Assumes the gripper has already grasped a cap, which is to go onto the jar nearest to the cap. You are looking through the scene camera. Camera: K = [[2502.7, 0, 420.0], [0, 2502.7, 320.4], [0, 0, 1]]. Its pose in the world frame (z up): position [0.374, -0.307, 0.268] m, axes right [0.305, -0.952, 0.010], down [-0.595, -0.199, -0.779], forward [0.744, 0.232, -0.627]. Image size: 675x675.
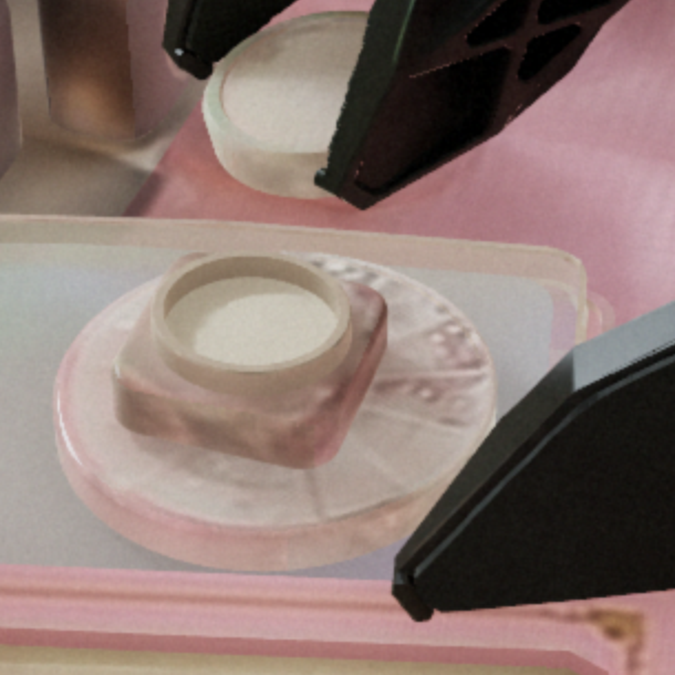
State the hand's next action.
Swing the cap's tail end 11 degrees right and 3 degrees away from the camera, pivoting on its bottom. Move the cap 11 mm left and 8 mm toward the camera. Then push it straight on.
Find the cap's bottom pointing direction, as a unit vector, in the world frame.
[0.11, -0.15, -0.98]
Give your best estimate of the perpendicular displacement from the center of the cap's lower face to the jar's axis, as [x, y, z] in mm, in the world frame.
[-11.3, 7.6, 0.0]
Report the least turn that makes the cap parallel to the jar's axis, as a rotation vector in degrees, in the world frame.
[9, 6, 0]
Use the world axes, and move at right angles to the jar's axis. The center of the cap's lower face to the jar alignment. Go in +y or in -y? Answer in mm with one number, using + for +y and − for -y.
8
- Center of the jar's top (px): [250, 308]
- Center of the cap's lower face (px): [332, 120]
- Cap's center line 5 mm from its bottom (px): [325, 89]
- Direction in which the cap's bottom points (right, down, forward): [0.17, 0.73, 0.66]
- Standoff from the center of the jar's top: 23 mm
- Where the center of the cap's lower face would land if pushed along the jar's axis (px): [335, 269]
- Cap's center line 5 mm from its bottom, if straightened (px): [332, 87]
